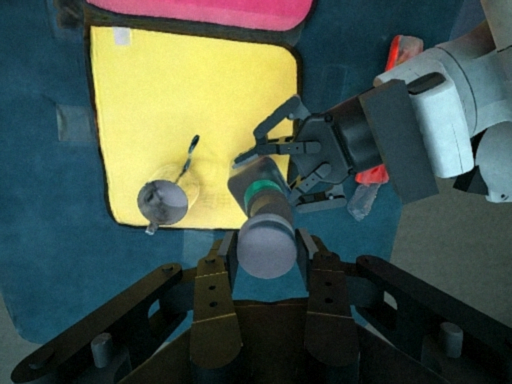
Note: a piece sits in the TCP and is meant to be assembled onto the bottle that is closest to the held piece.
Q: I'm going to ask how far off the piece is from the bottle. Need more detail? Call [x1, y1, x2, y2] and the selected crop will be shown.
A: [180, 160, 290, 270]
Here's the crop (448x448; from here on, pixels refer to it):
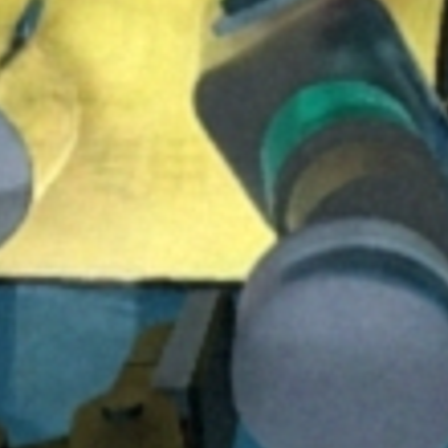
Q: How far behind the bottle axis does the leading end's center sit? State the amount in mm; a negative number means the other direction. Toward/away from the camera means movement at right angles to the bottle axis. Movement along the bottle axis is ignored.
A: 3
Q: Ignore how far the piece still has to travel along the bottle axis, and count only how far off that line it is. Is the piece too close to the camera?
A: No.
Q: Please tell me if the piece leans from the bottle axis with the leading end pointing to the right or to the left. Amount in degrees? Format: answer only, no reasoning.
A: 6° right
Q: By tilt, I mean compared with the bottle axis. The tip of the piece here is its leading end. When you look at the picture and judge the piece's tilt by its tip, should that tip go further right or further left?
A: The tip should go further left.
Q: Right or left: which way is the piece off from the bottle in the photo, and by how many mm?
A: Left, 8 mm
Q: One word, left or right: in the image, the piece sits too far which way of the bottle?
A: left
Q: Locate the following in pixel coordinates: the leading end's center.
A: (351, 317)
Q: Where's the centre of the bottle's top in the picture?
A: (380, 253)
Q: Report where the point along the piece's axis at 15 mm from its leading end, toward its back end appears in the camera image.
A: (353, 366)
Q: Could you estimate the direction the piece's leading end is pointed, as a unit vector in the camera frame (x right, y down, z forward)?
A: [0.02, -0.33, 0.94]
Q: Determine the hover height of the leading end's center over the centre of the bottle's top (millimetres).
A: 14
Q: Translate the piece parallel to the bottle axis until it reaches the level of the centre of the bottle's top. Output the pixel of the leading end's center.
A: (341, 279)
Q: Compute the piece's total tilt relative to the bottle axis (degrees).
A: 6
